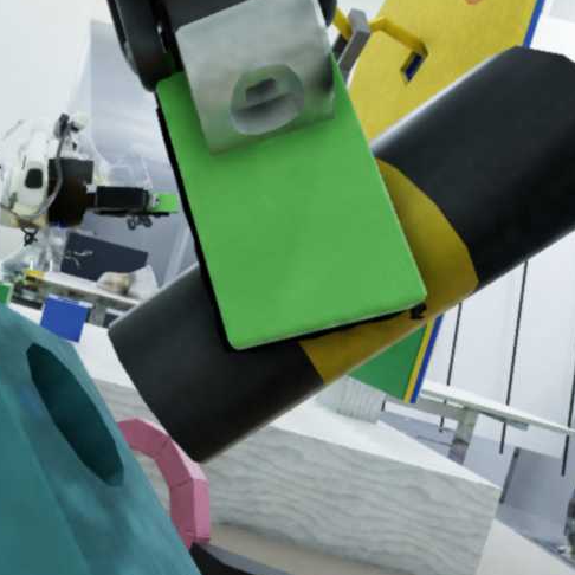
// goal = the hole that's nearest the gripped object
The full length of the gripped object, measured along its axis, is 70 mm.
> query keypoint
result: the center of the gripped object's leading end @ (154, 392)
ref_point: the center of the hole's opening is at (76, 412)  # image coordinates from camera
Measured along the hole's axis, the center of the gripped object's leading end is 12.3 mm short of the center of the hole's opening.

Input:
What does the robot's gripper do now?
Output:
Move the gripped object 4.2 mm up in the image and 1.8 mm towards the camera. Then push it straight in.
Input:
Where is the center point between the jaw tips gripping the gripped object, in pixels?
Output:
(312, 331)
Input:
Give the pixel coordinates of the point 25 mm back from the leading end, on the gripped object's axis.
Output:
(285, 304)
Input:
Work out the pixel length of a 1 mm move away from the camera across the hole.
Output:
1.6
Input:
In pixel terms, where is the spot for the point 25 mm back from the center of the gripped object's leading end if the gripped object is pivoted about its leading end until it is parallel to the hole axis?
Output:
(286, 306)
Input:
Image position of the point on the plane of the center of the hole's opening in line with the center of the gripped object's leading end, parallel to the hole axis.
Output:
(93, 432)
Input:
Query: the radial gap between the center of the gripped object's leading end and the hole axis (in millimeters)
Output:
4.6
